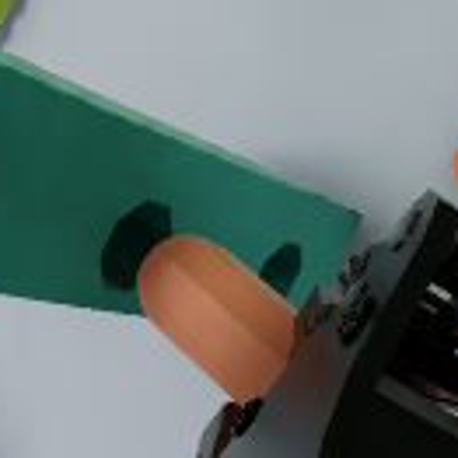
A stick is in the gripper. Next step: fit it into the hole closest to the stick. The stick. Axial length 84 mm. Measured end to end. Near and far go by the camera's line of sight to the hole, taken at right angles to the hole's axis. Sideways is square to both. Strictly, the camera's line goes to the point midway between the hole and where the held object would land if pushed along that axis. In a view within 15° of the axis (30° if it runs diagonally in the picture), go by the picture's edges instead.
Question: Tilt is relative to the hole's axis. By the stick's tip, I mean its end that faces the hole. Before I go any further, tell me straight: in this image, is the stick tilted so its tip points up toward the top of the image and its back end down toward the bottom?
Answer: Yes

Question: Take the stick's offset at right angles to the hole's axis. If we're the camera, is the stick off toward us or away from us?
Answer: toward us

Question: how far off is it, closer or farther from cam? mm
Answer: closer, 2.0 mm

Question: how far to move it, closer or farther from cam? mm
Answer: farther, 2.0 mm
